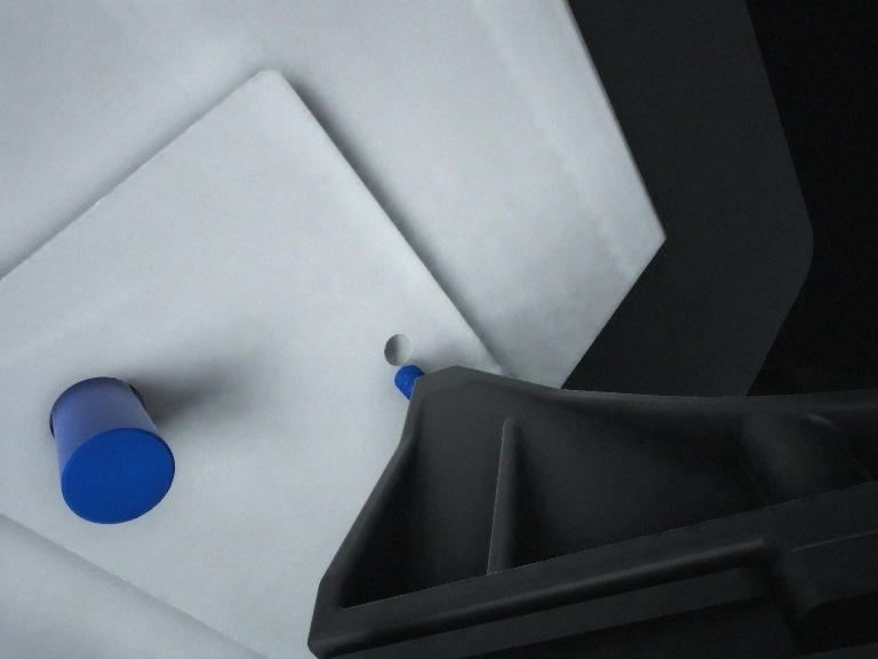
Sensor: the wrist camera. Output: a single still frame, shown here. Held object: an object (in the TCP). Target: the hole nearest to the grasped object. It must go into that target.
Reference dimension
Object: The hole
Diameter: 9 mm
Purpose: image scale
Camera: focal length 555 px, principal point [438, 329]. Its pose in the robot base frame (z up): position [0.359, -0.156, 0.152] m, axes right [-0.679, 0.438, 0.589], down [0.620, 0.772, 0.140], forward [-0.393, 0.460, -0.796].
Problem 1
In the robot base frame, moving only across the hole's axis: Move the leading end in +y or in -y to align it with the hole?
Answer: -y
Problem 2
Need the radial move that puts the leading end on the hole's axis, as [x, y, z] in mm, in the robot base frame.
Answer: [-3.8, -5.9, 0.0]
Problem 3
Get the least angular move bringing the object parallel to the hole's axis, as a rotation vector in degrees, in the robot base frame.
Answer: [6, -13, 0]
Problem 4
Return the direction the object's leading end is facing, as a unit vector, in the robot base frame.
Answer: [-0.23, -0.10, -0.97]
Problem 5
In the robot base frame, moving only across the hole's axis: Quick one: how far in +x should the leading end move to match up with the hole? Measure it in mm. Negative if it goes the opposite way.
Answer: -3.8
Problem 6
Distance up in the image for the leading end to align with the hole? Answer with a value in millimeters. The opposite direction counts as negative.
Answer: 6.4
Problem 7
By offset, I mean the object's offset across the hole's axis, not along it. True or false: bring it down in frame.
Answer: False
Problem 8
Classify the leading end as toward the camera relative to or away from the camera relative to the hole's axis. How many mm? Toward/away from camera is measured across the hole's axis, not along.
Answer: Away, 2.8 mm
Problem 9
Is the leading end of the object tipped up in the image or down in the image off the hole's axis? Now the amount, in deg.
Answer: Up, 14.3 degrees
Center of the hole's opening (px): [398, 350]
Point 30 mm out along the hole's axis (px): [464, 371]
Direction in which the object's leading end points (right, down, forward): [-0.46, -0.36, 0.81]
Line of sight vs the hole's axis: 33.8 degrees
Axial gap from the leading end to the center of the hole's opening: 4.5 mm
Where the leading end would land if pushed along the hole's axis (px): [399, 373]
